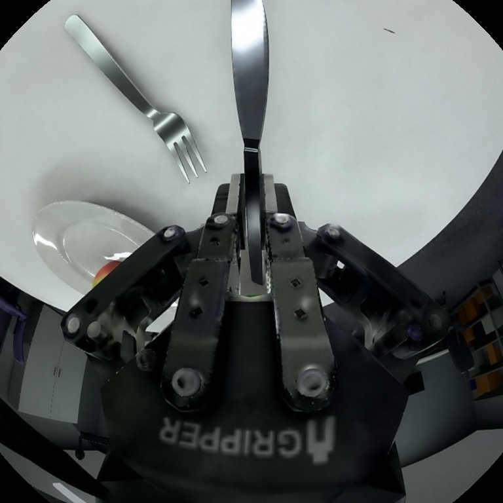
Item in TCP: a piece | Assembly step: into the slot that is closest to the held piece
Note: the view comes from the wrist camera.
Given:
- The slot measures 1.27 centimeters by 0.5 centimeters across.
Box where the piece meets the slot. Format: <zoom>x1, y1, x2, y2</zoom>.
<zoom>210, 220, 310, 320</zoom>
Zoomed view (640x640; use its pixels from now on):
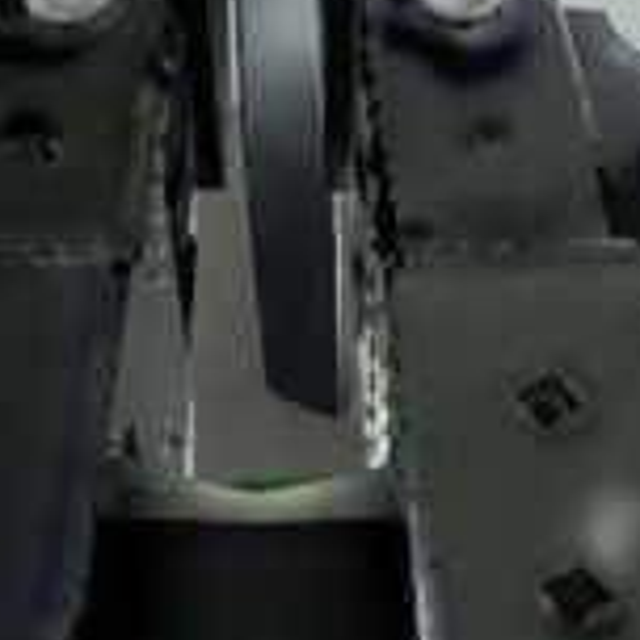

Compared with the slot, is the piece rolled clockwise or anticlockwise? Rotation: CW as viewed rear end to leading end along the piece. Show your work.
Across its leading end, its midline runs from [270, 383] to [347, 414]
Matched to the slot, that would run from [265, 400] to [351, 397]
So it's rolled about 29° clockwise
So: clockwise

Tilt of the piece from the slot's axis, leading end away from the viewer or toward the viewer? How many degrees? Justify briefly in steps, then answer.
Leading end at [308, 398]
50 mm back along its center line: [299, 112]
If it were straight, that would be at [308, 140]
The difference has a component of 29.6 px away from the viewer
At about 7.24 px/mm, that's 29.6 / 7.24 = 4.1 mm
Its rear end leans asin(4.1 / 50) = 5° that way, so its leading end points toward the viewer
So: toward, 5°

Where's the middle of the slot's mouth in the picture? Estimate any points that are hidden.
[282, 496]

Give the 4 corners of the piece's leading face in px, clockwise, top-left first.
[276, 374], [352, 405], [341, 423], [264, 392]

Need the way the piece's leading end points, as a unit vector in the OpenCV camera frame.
[0.04, 0.69, 0.72]

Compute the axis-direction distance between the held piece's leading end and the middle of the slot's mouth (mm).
27.8 mm

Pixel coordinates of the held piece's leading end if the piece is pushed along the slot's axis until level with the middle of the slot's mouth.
[308, 497]
